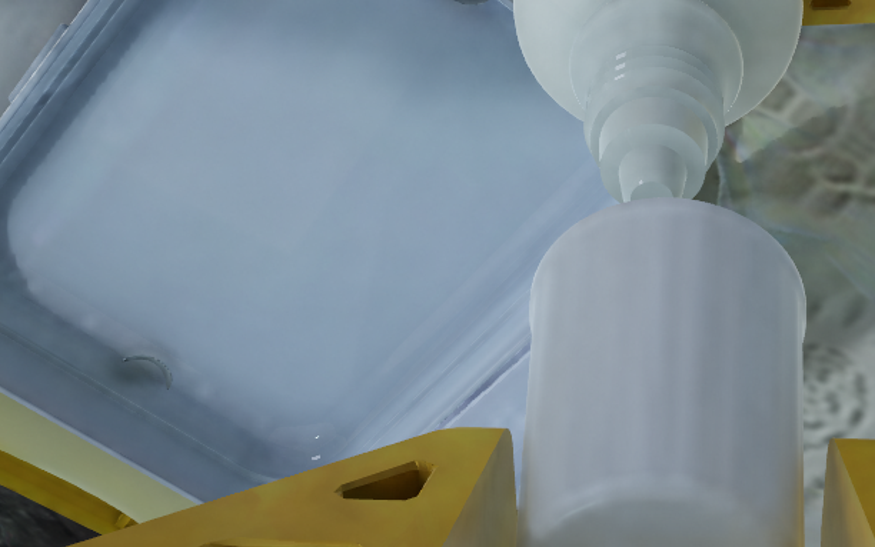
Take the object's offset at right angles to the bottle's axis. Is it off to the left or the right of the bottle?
right
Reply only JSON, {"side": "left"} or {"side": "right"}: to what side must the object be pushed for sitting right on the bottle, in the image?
{"side": "left"}
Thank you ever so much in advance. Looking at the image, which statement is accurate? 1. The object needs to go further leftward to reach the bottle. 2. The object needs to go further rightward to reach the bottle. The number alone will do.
1
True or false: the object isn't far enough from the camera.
True
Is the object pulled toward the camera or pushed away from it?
pulled
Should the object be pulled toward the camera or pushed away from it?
pushed
